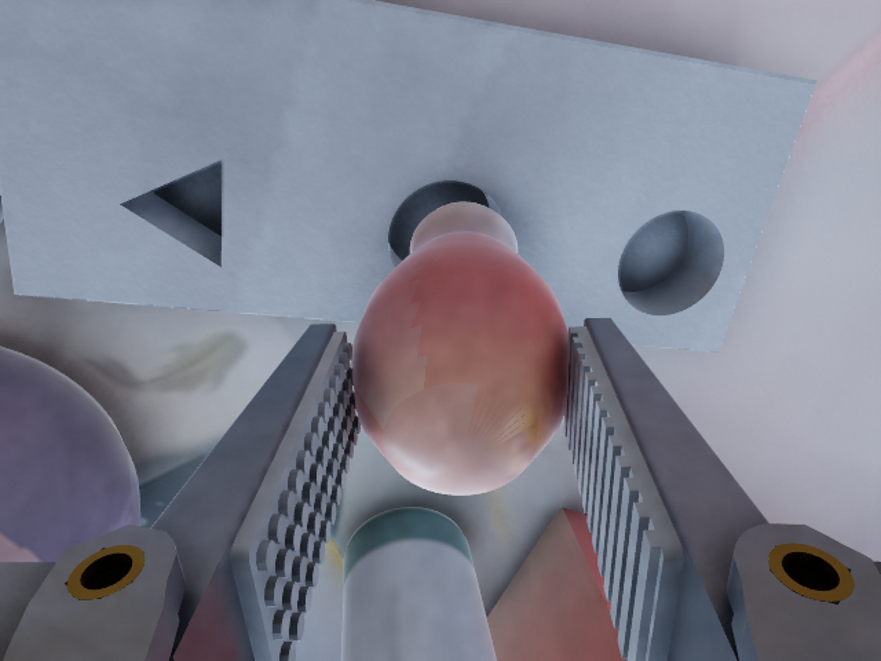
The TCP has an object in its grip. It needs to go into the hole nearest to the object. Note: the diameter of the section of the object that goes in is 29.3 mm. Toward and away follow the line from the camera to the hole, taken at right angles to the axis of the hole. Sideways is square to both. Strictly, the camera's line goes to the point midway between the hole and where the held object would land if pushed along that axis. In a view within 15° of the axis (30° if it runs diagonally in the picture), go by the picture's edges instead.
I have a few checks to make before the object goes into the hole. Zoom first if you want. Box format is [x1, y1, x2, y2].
[260, 0, 750, 490]
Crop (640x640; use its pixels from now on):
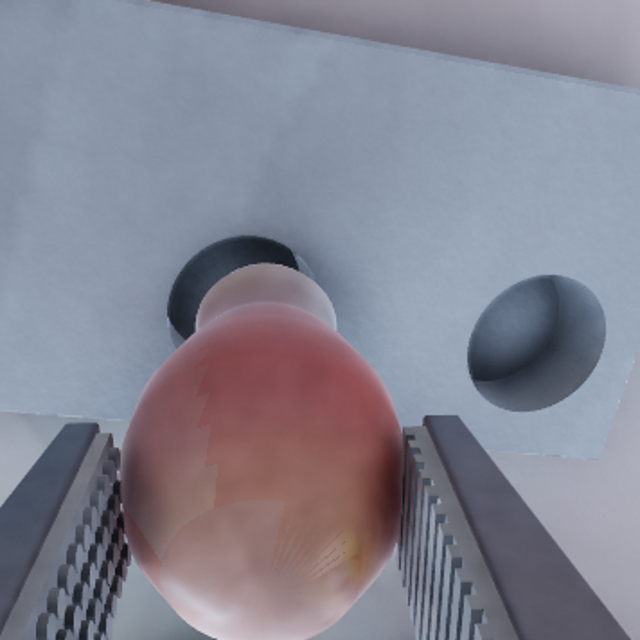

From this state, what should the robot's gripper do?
Swing the object's back end 14° to the right and 4° nearer to the camera, pivoting on its leading end. Move the object 2.6 mm to the left and 1.7 mm nearer to the camera. Then guide it straight in.
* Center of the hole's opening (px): (245, 313)
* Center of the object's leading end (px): (265, 324)
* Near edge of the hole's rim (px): (206, 246)
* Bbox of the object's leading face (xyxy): [199, 261, 332, 381]
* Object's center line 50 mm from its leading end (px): (264, 477)
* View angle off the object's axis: 27°
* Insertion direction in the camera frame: [-0.14, -0.41, 0.90]
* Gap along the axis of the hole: 7.4 mm
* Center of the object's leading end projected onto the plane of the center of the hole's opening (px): (259, 314)
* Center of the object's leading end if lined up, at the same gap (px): (250, 323)
